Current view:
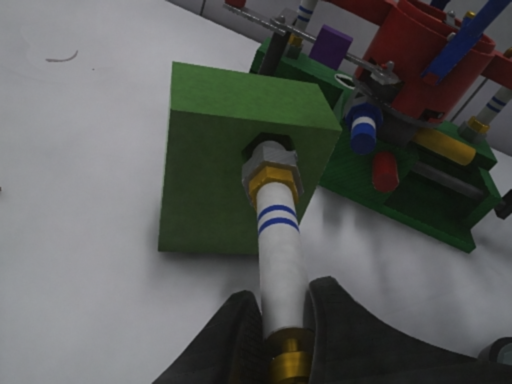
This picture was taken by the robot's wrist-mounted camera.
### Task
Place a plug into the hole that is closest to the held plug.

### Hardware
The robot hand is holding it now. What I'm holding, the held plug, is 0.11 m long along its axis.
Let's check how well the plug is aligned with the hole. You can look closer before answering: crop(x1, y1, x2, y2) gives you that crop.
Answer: crop(130, 80, 420, 370)
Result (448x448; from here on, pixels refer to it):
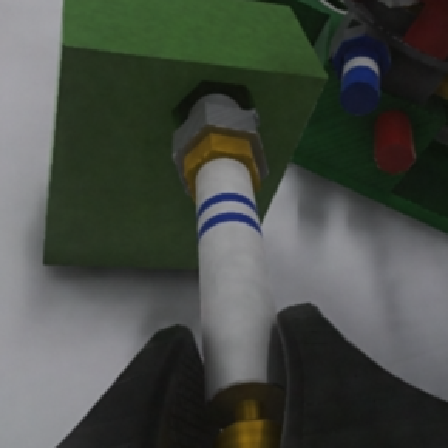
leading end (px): (215, 115)
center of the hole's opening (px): (214, 114)
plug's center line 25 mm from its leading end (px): (220, 159)
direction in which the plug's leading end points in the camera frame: [-0.02, -0.54, 0.84]
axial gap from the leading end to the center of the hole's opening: 8 mm
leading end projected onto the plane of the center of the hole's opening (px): (210, 98)
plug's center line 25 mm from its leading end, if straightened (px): (231, 173)
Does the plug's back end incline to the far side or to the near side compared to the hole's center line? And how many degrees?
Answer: near side, 12 degrees
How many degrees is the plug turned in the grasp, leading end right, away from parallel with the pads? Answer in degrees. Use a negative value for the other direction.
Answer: 0
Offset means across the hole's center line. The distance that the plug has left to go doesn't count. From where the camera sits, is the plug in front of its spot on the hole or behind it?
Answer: in front
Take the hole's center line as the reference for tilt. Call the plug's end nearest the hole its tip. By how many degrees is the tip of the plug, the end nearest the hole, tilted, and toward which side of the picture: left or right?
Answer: 4° to the right
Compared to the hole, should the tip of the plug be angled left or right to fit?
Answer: Left.
